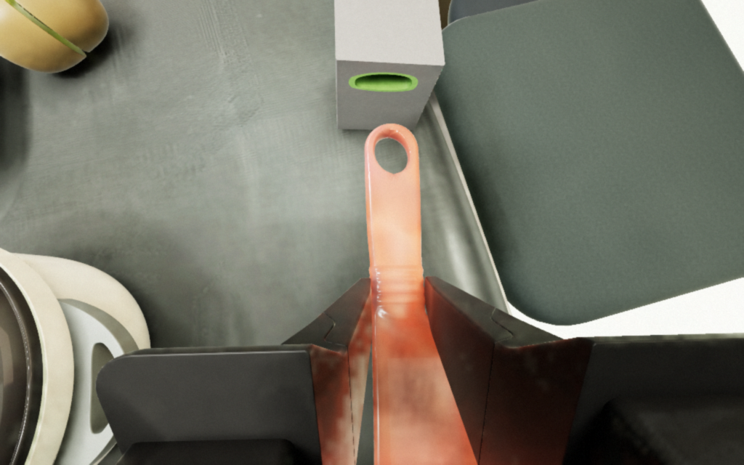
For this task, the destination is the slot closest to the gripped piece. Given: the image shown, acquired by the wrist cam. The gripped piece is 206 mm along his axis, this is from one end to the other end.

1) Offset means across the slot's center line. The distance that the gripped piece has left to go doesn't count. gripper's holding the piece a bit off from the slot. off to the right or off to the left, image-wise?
to the right
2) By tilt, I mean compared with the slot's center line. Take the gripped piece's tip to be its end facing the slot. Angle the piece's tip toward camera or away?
toward
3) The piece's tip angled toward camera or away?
away
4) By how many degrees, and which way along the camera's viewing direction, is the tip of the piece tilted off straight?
2° away from the camera
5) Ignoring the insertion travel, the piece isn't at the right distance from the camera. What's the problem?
It's too far from the camera.
